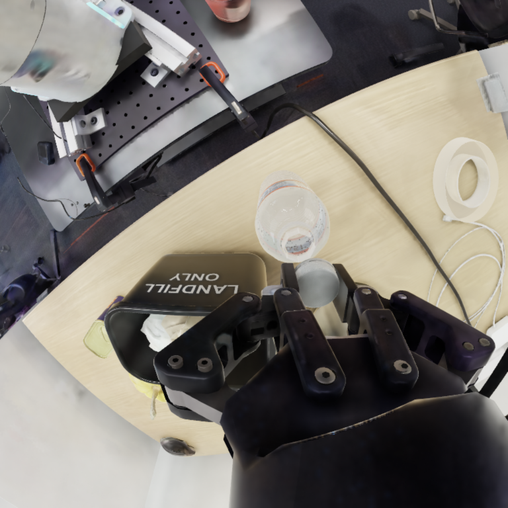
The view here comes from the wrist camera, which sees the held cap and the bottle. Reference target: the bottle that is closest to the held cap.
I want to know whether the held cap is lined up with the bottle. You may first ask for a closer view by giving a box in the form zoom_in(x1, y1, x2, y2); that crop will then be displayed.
zoom_in(240, 210, 350, 320)
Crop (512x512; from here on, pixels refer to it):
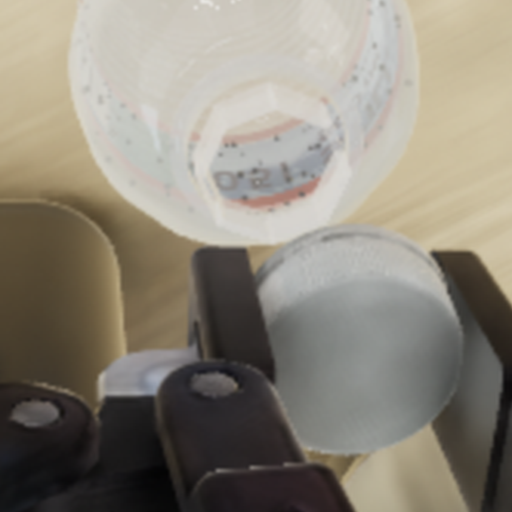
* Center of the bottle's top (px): (274, 174)
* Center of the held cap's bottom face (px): (344, 320)
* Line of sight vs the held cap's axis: 32 deg
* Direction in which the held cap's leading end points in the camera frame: [0.04, -0.42, 0.91]
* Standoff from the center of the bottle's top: 28 mm
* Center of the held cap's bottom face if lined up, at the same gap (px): (298, 262)
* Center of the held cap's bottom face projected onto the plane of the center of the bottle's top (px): (315, 227)
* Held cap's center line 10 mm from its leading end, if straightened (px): (356, 361)
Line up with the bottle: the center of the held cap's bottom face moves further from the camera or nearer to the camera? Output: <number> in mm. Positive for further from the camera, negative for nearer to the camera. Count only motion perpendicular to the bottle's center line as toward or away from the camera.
-10
